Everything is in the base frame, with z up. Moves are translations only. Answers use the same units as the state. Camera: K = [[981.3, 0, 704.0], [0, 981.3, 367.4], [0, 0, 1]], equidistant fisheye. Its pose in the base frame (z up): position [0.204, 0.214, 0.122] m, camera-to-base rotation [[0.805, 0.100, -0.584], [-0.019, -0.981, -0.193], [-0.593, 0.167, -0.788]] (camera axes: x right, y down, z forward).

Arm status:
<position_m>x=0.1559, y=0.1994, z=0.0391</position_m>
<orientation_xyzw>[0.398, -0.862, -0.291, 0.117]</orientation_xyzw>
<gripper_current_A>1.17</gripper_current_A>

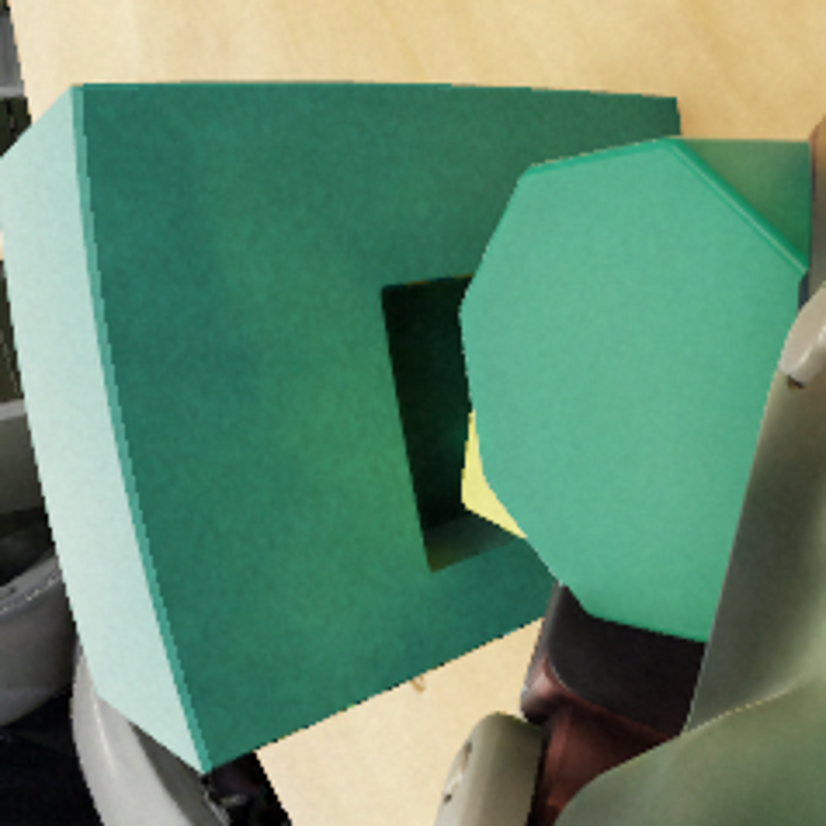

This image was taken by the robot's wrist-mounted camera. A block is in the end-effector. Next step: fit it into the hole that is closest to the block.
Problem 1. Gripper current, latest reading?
1.17 A
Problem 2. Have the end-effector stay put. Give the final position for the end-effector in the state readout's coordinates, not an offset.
x=0.1559, y=0.1994, z=0.0391
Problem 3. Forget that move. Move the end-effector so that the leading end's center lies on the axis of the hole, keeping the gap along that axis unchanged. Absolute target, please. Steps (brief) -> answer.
Now at x=0.1559, y=0.1994, z=0.0391
Move by x=0.0011, y=-0.0076, z=-0.0194
x: 0.1559 + 0.0011 = 0.1570
y: 0.1994 - 0.0076 = 0.1918
z: 0.0391 - 0.0194 = 0.0197
=> x=0.1570, y=0.1918, z=0.0197
